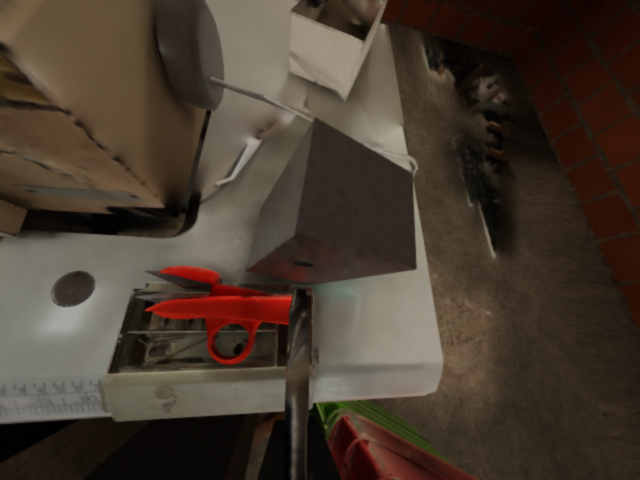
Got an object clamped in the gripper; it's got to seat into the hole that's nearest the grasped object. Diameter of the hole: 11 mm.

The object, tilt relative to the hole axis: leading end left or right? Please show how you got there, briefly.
Leading end at (299, 289)
50 mm back along its center line: (296, 413)
If it were straight, that would be at (281, 412)
The difference has a component of 15.0 px right
At about 2.43 px/mm, that's 15.0 / 2.43 = 6.2 mm
Its back end leans asin(6.2 / 50) = 7° that way, so its leading end points left
=> left

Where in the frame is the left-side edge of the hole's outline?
(292, 262)

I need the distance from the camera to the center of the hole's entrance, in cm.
10.8 cm

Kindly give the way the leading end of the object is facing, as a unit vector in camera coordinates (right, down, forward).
[-0.01, -0.94, 0.34]

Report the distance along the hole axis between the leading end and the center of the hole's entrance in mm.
13.2 mm

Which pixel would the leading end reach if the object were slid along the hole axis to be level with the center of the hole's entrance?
(303, 263)
